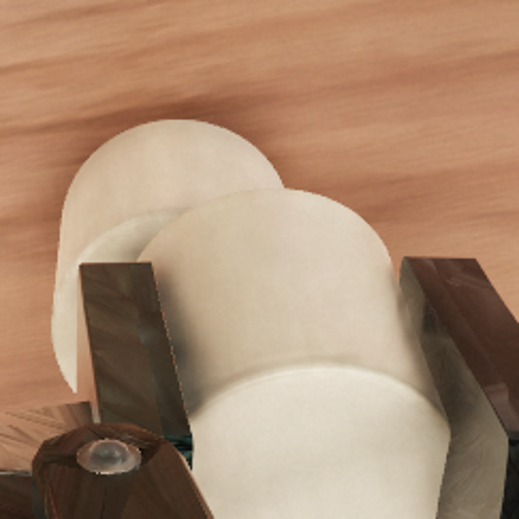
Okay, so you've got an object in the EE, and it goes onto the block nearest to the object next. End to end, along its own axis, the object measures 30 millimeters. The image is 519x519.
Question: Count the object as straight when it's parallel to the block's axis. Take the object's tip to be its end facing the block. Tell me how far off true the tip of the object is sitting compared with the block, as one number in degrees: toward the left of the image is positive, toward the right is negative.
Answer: 2.1°
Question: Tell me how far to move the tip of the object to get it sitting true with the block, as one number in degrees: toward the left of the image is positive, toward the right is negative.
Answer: -2.1°
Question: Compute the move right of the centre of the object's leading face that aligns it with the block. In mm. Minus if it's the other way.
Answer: -8.6
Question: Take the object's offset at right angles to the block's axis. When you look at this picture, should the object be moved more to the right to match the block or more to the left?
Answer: left
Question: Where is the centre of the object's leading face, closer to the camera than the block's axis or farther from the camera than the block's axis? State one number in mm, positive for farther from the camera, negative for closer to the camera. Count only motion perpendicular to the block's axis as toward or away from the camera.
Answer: -4.2
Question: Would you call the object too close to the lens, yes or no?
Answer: Yes
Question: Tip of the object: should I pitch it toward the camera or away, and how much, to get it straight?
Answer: Away, 10.3°
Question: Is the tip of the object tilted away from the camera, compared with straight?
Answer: No
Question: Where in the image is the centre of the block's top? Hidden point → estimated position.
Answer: (182, 331)
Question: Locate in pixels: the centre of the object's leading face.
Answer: (258, 298)
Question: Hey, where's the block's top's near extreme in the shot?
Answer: (164, 211)
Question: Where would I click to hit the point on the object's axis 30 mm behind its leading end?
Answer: (303, 489)
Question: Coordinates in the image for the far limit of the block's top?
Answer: (199, 444)
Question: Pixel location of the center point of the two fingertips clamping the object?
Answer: (268, 346)
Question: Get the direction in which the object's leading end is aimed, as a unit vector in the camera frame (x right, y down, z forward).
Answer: [-0.03, -0.55, 0.83]
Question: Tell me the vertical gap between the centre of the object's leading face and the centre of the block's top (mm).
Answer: 2.9 mm
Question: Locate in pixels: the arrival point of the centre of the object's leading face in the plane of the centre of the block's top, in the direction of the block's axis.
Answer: (256, 287)
